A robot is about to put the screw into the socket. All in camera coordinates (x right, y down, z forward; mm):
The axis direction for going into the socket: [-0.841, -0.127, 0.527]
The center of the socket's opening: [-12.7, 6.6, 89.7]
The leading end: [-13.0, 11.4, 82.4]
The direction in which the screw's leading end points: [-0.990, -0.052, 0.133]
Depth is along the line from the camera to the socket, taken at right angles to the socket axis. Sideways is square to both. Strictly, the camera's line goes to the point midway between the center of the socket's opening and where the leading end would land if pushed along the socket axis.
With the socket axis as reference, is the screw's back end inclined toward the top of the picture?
Yes
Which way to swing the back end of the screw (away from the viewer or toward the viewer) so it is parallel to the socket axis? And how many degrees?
Toward, 23 degrees
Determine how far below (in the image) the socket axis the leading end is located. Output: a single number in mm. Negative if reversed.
+5.7
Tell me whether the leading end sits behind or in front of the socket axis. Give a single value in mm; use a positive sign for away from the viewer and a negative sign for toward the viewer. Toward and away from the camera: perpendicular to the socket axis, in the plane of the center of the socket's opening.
-5.1
